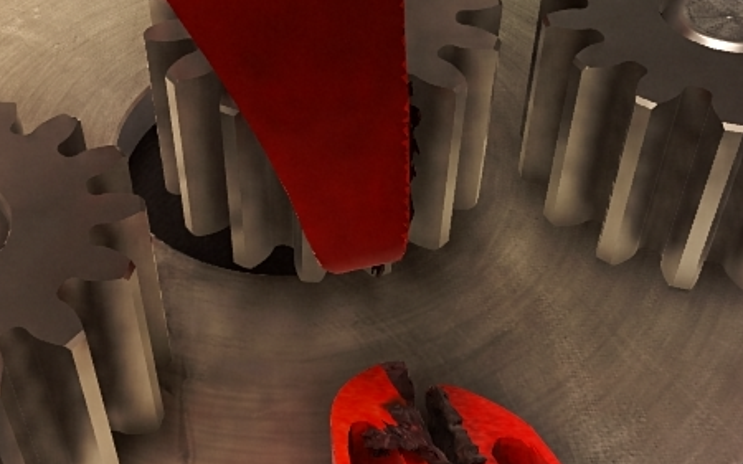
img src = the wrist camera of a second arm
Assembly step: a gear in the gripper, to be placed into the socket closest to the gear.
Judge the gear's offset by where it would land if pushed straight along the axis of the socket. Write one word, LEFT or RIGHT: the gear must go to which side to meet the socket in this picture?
LEFT
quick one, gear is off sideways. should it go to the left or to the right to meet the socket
to the left
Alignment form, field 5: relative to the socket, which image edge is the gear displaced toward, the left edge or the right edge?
Right edge
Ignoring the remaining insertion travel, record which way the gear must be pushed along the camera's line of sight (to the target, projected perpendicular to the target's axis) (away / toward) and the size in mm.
Away, 9 mm
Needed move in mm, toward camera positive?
-9 mm
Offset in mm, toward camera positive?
9 mm
